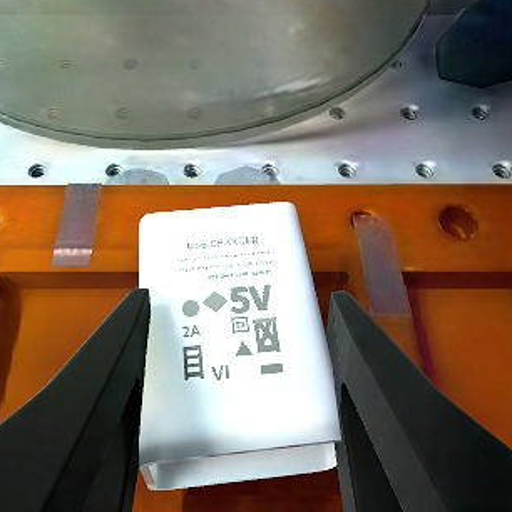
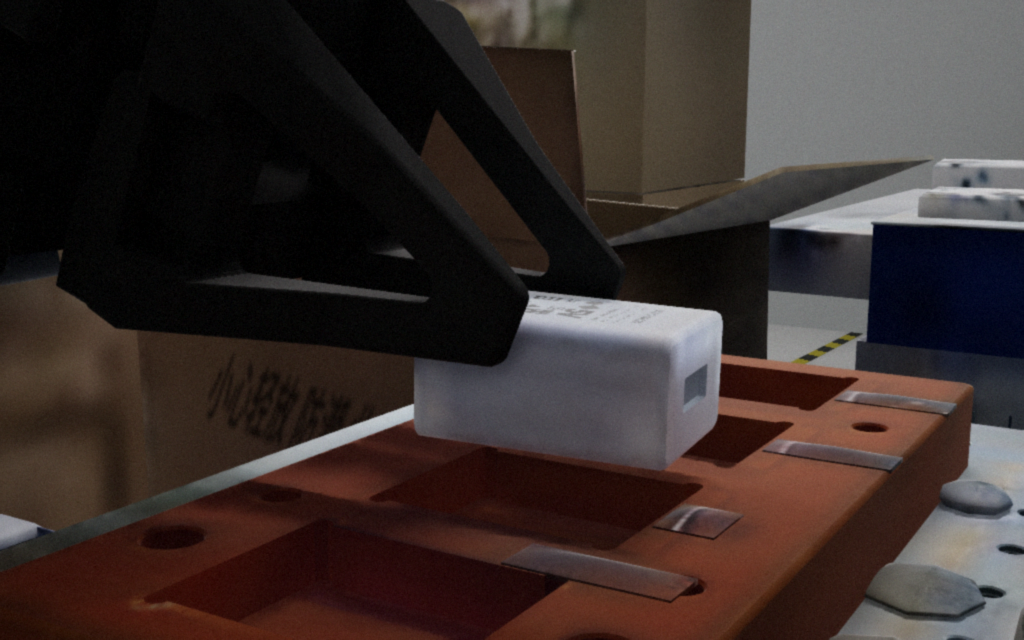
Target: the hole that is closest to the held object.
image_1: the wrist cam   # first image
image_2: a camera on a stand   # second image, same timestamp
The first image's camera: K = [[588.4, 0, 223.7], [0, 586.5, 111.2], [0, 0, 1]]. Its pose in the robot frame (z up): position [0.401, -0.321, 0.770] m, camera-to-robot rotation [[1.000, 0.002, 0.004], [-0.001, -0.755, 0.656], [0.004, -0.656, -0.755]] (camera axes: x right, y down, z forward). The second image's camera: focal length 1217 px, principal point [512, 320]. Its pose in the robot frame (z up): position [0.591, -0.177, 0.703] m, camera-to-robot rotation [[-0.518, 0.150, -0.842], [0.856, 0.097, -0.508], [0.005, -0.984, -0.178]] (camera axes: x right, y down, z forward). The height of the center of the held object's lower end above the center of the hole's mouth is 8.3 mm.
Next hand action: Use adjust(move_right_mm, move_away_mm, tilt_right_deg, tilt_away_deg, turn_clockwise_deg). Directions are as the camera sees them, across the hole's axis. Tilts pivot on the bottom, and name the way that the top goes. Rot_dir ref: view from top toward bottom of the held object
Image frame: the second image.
adjust(-5.4, -8.9, 0, 0, 6)
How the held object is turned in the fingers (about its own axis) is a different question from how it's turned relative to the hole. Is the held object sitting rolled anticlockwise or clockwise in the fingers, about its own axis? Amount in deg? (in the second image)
7 deg anticlockwise
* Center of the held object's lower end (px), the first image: [229, 355]
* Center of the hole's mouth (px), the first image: [275, 370]
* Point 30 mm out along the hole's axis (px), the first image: [287, 316]
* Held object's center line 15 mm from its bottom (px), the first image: [230, 327]
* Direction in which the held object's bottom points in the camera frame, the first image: [-0.01, 0.66, 0.75]
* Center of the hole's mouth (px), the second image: [539, 491]
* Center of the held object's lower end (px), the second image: [570, 433]
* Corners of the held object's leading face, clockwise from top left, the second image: [415, 439], [496, 398], [718, 427], [662, 476]
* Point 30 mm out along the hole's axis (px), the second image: [541, 323]
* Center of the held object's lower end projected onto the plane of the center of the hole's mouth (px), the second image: [569, 477]
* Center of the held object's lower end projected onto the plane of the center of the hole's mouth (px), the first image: [228, 368]
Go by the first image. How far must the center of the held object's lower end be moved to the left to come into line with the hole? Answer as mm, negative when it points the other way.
-10.3
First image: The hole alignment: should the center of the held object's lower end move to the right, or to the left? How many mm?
10.3 mm right
